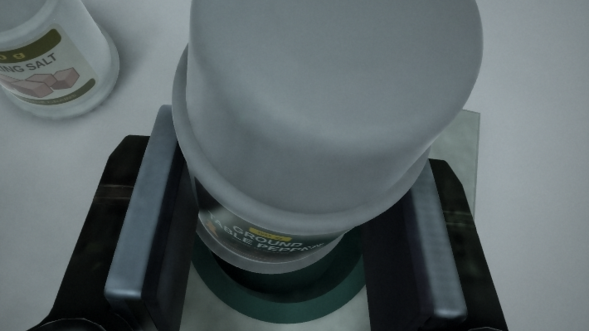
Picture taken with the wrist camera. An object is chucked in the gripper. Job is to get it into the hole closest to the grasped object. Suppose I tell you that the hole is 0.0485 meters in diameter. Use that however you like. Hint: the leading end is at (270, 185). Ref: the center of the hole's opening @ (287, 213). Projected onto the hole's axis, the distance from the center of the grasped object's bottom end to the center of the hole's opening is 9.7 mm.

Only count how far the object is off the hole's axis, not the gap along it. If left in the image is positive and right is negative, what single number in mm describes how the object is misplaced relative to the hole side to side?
+6.0 mm

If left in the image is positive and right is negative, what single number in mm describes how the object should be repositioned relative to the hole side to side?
-6.0 mm

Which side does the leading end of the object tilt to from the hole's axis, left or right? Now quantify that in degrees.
Right, 1°

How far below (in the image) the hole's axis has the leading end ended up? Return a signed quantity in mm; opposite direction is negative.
-6.3

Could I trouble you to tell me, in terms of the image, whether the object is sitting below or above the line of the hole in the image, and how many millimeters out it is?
Above, 6.3 mm

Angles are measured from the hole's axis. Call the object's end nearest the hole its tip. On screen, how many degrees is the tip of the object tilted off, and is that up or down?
5°, down

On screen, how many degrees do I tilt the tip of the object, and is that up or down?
5°, up
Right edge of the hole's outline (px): (369, 214)
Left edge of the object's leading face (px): (183, 184)
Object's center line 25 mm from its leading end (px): (283, 154)
